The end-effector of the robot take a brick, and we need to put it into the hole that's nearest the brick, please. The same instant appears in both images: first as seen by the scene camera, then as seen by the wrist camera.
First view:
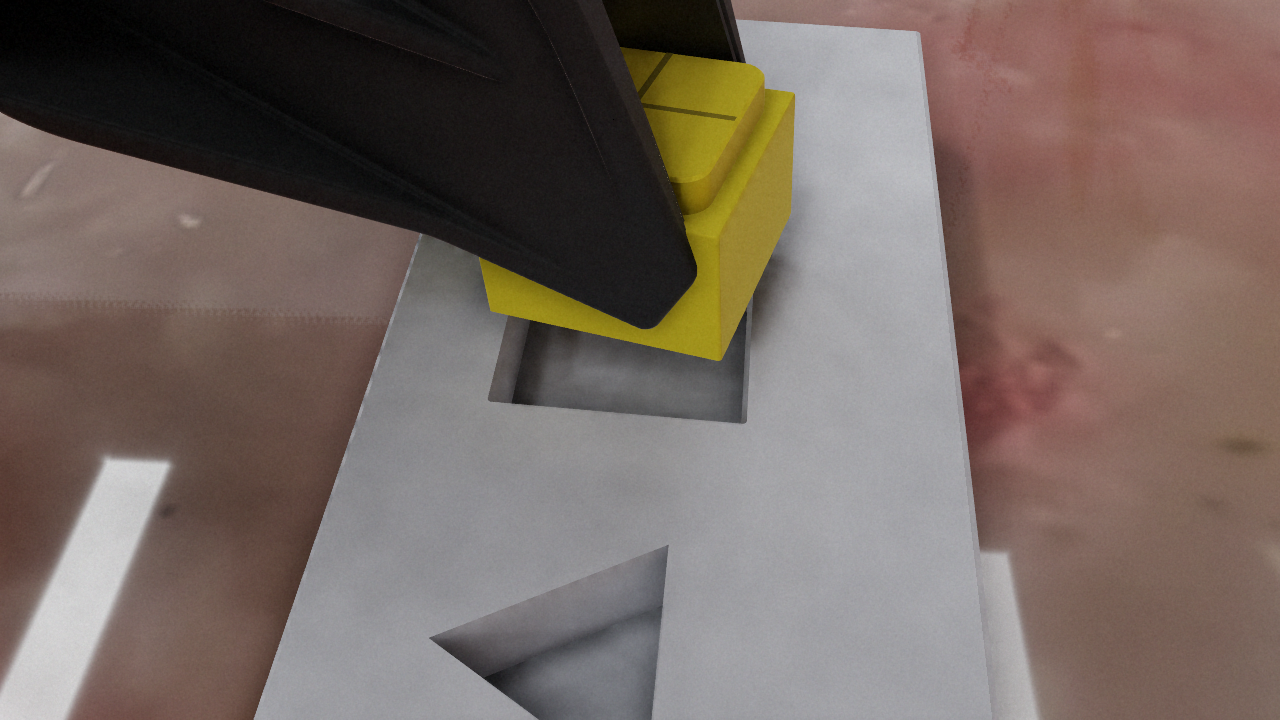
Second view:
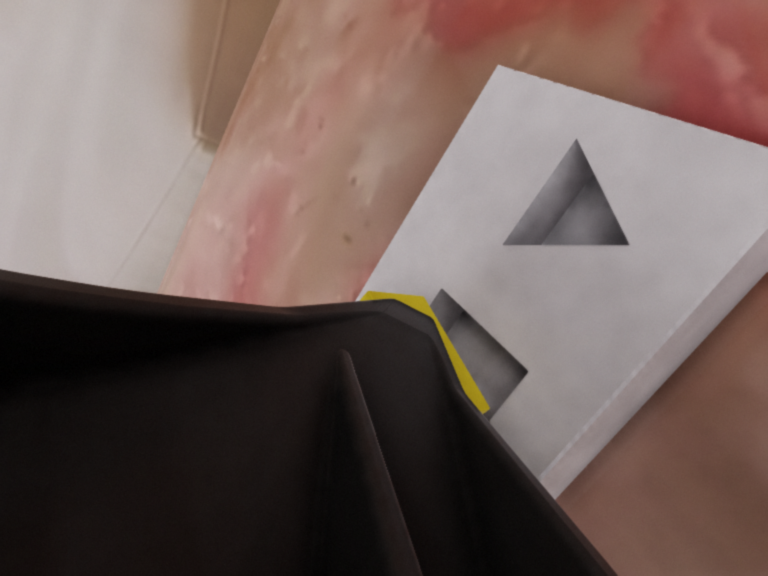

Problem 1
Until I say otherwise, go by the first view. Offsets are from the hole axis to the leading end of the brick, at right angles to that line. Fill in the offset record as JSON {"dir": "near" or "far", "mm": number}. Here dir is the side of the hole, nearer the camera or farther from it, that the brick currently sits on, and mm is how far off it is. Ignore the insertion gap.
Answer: {"dir": "far", "mm": 4.5}

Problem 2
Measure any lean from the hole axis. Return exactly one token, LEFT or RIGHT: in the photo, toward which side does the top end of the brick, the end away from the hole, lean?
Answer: LEFT

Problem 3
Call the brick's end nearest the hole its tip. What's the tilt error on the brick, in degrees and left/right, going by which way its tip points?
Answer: 4° right

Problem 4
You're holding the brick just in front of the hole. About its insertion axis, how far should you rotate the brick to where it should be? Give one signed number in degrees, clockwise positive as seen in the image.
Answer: -15°

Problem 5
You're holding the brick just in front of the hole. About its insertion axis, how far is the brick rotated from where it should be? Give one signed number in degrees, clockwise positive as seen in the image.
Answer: +15°

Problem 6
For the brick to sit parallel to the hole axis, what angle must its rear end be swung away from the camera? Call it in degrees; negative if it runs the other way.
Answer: -6
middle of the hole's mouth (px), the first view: (630, 317)
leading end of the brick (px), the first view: (646, 260)
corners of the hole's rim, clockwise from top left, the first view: (530, 225), (755, 243), (746, 424), (486, 401)
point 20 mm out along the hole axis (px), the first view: (630, 207)
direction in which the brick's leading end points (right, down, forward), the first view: [0.07, 0.72, 0.69]
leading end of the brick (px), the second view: (413, 383)
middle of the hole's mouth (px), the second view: (443, 376)
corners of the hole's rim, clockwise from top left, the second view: (441, 287), (528, 371), (445, 475), (380, 379)
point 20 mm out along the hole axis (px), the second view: (388, 370)
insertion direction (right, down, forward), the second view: [0.71, 0.20, 0.67]
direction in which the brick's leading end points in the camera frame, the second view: [0.71, 0.08, 0.70]
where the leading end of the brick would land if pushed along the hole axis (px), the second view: (430, 385)
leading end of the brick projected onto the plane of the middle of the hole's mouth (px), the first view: (645, 293)
